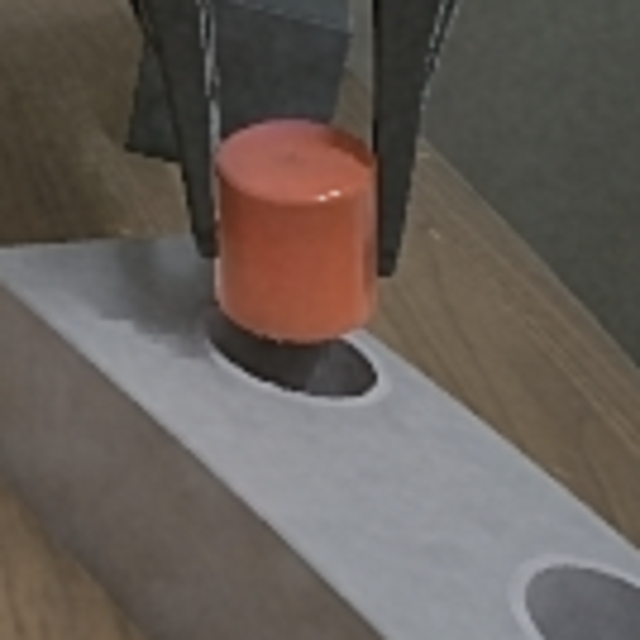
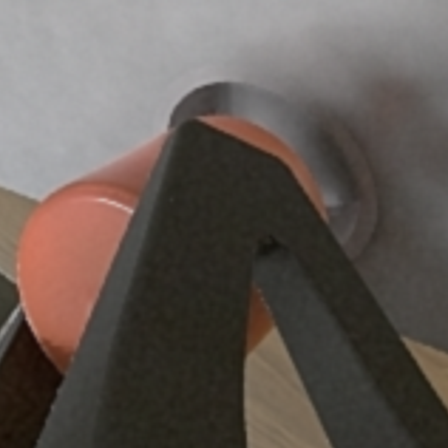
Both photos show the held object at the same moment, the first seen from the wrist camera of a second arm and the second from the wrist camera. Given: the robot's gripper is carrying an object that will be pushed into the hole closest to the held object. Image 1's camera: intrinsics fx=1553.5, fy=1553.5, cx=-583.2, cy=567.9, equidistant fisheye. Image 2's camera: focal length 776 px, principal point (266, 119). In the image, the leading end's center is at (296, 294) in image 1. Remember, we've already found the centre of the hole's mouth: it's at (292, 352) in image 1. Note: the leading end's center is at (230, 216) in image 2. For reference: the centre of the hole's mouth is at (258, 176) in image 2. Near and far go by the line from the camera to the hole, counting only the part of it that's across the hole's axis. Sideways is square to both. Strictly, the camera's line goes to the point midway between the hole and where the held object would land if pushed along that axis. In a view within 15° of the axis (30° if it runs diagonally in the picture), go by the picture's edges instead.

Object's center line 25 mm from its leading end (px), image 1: (296, 158)
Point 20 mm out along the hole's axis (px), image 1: (321, 242)
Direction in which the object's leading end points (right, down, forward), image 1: [0.31, 0.74, 0.60]
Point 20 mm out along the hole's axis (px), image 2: (180, 270)
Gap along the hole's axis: 10.0 mm
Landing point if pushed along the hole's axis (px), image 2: (266, 172)
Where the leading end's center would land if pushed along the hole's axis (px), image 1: (282, 348)
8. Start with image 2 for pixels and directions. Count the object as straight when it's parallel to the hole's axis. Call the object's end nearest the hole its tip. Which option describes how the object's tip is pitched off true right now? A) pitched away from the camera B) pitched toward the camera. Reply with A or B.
A
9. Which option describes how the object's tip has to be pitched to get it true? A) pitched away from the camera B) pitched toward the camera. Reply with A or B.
B
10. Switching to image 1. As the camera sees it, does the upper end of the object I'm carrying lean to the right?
No
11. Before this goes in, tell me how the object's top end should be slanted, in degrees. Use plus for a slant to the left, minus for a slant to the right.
-12°
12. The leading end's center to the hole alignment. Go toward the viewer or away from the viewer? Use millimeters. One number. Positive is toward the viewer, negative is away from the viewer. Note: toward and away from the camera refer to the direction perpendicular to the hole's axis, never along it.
0.0
